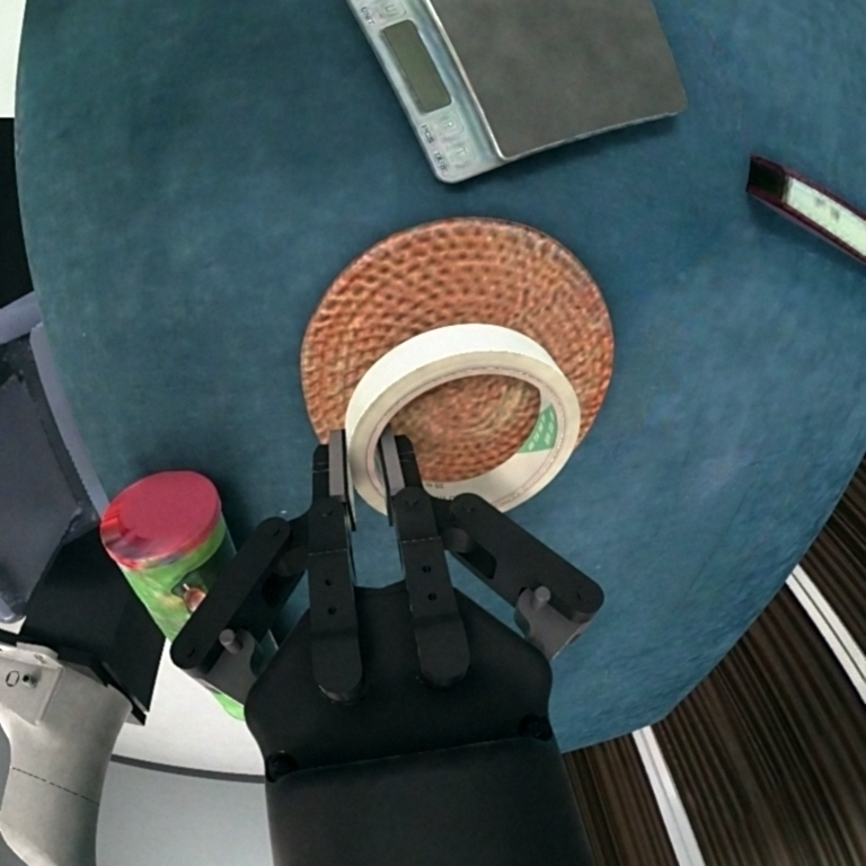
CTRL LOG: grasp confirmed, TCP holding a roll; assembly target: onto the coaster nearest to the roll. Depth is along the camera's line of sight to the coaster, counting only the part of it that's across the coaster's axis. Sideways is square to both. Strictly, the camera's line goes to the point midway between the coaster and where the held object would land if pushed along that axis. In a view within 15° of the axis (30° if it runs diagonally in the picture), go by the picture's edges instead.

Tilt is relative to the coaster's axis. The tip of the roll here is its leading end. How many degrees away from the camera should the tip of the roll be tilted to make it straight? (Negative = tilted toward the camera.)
9°

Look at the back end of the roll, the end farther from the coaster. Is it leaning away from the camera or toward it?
Away

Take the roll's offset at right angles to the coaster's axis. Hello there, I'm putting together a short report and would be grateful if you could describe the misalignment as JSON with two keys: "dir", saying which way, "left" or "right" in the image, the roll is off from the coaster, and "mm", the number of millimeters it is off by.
{"dir": "left", "mm": 11.5}
